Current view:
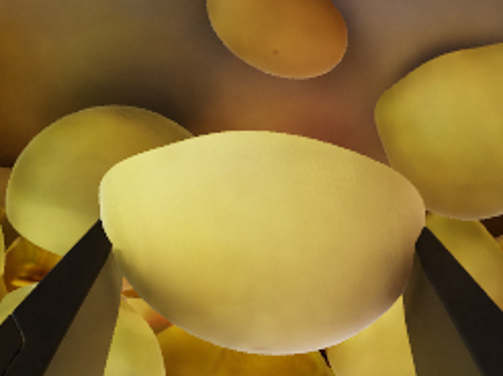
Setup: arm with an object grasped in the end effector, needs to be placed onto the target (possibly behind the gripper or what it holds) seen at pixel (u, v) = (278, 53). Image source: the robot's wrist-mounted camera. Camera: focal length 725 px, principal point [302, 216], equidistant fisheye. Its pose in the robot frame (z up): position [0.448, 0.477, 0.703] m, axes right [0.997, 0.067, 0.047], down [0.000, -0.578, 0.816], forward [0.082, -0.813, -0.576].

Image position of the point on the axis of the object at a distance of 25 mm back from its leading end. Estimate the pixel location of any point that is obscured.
[267, 328]

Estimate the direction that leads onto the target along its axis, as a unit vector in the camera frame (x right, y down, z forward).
[-0.05, -0.82, 0.58]

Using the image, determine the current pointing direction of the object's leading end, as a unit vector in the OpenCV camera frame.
[-0.02, -0.91, 0.41]

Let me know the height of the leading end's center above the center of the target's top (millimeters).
49 mm

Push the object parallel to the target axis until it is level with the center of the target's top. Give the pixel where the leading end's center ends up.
[263, 53]

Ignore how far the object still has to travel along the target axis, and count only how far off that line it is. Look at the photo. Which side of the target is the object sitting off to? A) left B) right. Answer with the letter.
A

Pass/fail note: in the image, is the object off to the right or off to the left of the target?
Off to the left

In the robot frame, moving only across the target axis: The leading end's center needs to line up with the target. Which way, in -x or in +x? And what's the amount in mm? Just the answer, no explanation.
+x, 4 mm

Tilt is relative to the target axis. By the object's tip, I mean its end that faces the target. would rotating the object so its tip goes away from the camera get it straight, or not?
yes

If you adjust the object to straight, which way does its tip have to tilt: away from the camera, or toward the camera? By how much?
Away from the camera, 11 degrees

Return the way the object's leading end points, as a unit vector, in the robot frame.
[0.01, 0.19, -0.98]

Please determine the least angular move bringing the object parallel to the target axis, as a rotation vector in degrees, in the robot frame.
[-11, 1, 0]
